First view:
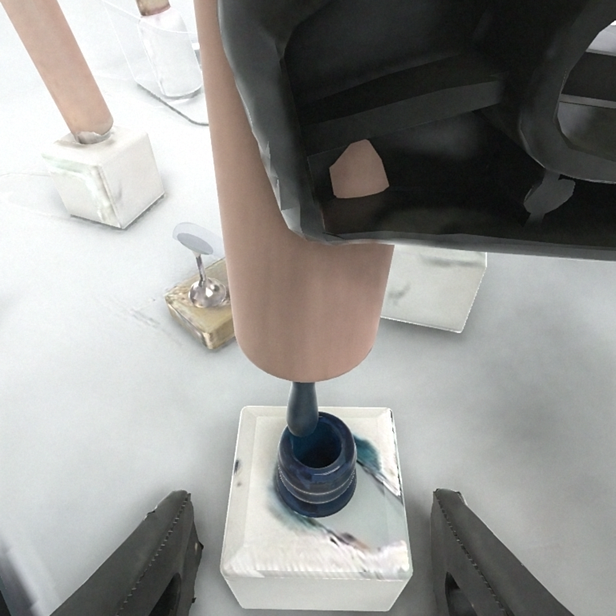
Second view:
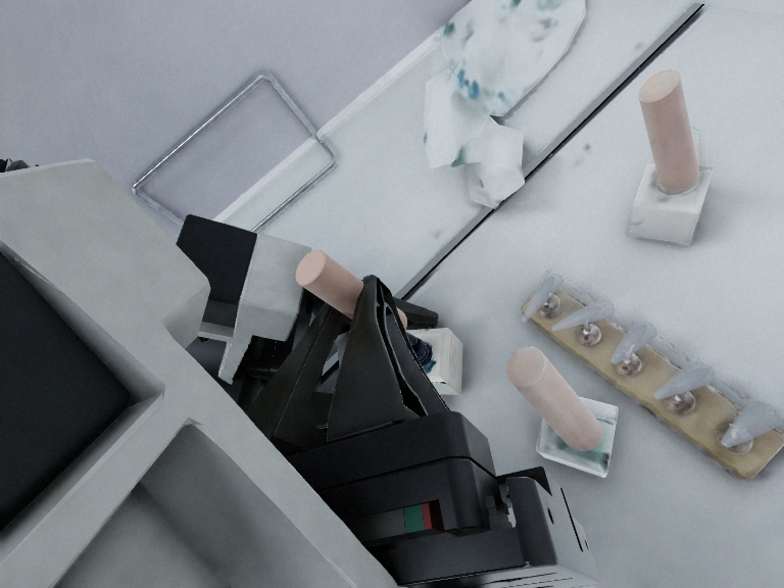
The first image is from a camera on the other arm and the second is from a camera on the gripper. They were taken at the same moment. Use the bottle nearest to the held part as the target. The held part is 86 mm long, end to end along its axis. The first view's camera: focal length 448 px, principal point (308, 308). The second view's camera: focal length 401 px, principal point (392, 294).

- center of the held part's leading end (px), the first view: (301, 426)
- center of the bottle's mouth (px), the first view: (317, 441)
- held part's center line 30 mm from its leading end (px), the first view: (306, 291)
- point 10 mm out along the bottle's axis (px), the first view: (317, 407)
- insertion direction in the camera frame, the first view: [0.01, 0.68, 0.73]
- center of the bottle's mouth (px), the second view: (411, 346)
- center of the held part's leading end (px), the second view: (414, 341)
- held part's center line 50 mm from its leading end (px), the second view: (363, 305)
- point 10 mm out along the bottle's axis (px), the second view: (403, 340)
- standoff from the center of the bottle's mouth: 1.1 mm
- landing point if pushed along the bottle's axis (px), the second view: (415, 342)
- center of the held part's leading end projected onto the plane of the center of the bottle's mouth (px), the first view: (301, 430)
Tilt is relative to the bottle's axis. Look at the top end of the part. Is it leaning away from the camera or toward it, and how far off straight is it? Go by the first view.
Toward the camera, 2 degrees
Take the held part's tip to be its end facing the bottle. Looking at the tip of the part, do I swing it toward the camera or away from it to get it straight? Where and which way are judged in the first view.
Toward
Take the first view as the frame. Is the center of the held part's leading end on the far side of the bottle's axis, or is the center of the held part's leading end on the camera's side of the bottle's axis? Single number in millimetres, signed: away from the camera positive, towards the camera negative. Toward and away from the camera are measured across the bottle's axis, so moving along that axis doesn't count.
1.9
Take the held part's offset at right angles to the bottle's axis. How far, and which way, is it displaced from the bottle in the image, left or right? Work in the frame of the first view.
2.3 mm left
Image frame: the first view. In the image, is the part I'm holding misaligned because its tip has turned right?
No
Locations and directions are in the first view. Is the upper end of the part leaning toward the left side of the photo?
No
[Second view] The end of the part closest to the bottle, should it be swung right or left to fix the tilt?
It should be swung left.
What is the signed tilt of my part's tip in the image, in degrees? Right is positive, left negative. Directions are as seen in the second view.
2°
